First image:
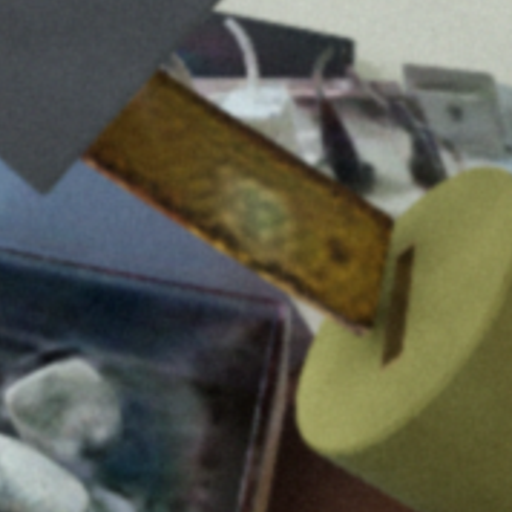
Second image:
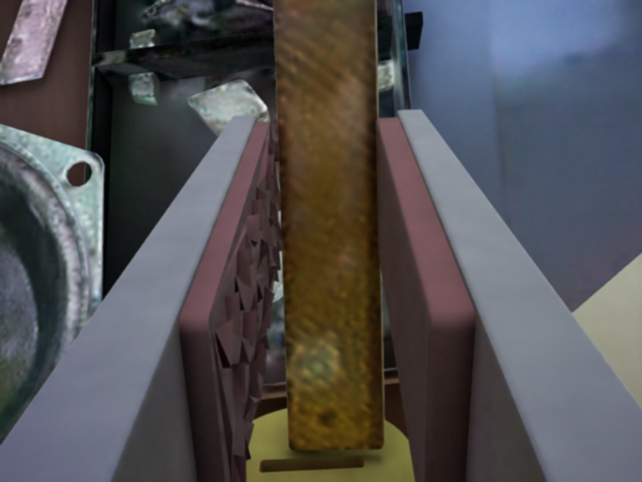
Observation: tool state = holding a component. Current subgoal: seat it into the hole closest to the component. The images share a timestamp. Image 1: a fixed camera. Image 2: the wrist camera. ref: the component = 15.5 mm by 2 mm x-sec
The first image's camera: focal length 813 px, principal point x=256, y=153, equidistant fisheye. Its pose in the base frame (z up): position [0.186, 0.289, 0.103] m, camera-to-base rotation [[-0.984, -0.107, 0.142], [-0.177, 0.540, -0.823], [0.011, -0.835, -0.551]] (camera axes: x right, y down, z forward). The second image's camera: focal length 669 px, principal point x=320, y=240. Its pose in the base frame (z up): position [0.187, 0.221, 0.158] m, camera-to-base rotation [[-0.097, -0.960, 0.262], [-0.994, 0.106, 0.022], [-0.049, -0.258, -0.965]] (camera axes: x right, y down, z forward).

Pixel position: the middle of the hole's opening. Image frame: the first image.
x=399, y=301
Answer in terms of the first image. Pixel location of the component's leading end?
x=385, y=280
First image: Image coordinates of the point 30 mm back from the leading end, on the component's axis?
x=138, y=125
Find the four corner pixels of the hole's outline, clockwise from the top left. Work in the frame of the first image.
x=396, y=257, x=415, y=241, x=402, y=354, x=380, y=369
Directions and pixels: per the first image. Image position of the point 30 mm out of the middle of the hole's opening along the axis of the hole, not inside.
x=152, y=122
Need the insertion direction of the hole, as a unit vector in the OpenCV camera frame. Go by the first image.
[0.79, 0.59, 0.16]
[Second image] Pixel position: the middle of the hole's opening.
x=311, y=463
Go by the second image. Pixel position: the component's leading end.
x=335, y=450
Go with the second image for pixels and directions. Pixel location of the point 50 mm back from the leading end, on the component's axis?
x=325, y=136
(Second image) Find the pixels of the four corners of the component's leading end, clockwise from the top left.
x=291, y=444, x=383, y=451, x=382, y=457, x=288, y=450
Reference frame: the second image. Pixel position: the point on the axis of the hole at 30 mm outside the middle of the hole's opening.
x=297, y=290
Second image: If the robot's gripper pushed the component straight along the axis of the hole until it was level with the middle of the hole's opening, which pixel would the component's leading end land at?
x=335, y=455
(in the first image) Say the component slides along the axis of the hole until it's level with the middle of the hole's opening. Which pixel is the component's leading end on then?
x=391, y=285
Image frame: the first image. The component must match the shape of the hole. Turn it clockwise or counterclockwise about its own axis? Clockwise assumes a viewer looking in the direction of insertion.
Counterclockwise
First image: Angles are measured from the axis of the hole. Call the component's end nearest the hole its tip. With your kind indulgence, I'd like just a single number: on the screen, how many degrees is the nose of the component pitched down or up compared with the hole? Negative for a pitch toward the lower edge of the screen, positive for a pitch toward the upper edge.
+4°
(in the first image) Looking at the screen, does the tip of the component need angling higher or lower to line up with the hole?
Lower
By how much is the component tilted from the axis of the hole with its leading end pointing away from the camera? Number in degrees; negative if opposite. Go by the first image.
-5
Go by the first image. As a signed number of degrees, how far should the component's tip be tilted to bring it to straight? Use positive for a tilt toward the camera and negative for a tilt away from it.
-5°
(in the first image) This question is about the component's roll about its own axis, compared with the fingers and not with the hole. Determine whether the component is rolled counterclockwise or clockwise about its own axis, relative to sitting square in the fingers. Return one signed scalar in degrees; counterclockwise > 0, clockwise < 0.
-10
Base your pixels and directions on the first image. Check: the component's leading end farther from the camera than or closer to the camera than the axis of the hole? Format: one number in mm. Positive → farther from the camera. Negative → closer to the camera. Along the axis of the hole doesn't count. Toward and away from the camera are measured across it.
4
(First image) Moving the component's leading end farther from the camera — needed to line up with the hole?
No
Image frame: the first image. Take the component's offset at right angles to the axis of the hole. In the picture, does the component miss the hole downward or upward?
It misses upward in the picture.
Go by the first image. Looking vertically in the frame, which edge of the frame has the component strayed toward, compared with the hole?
The top edge
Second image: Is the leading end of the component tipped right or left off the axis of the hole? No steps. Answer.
Left
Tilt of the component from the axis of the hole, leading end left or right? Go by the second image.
Left
